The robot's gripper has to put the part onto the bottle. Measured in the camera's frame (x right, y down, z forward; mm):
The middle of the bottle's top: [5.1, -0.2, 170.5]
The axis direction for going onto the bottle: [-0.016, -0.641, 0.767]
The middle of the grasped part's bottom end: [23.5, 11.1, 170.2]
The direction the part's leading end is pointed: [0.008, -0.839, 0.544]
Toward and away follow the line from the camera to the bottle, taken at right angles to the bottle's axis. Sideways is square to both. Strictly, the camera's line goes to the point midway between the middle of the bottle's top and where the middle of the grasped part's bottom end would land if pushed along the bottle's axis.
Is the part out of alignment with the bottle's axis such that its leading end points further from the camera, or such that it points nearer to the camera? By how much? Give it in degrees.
17° nearer
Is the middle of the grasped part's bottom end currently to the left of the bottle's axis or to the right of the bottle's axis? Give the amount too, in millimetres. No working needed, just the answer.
16.9 mm right
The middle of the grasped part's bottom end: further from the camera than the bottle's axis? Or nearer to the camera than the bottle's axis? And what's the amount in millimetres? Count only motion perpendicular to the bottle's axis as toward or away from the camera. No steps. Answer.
11.0 mm further
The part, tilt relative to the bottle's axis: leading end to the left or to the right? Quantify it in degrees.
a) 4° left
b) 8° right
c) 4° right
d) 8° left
c
